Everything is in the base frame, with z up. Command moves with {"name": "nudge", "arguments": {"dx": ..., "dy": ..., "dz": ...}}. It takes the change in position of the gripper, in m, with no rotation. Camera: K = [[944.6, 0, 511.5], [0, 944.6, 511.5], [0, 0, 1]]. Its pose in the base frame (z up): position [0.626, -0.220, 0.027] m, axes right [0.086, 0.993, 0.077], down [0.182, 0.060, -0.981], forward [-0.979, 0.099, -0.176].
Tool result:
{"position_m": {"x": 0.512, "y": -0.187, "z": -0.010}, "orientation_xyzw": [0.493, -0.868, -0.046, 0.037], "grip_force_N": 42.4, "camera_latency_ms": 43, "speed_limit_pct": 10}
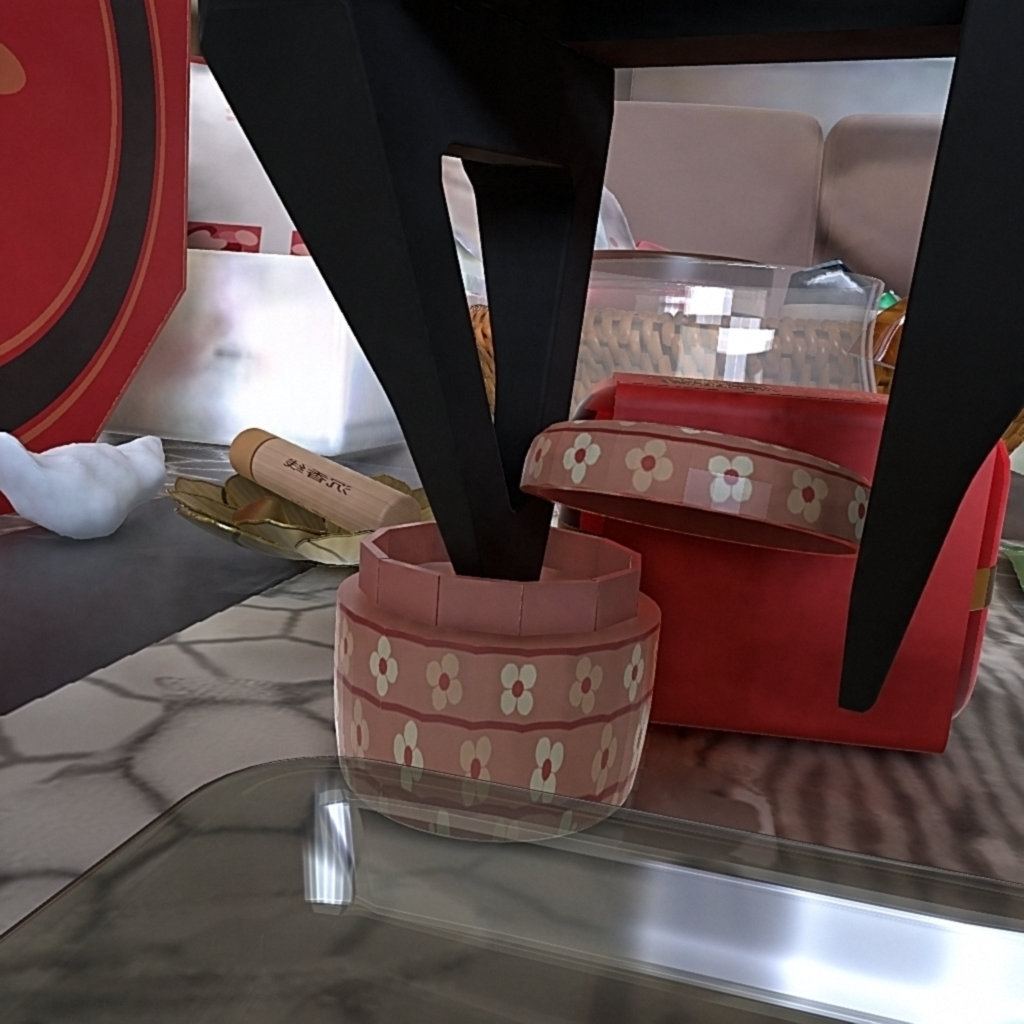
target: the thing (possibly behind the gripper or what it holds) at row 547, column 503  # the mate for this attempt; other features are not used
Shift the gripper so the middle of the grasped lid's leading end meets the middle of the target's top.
{"name": "nudge", "arguments": {"dx": -0.012, "dy": -0.023, "dz": -0.007}}
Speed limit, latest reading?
10%
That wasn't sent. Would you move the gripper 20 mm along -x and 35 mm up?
{"name": "nudge", "arguments": {"dx": -0.020, "dy": 0.000, "dz": 0.035}}
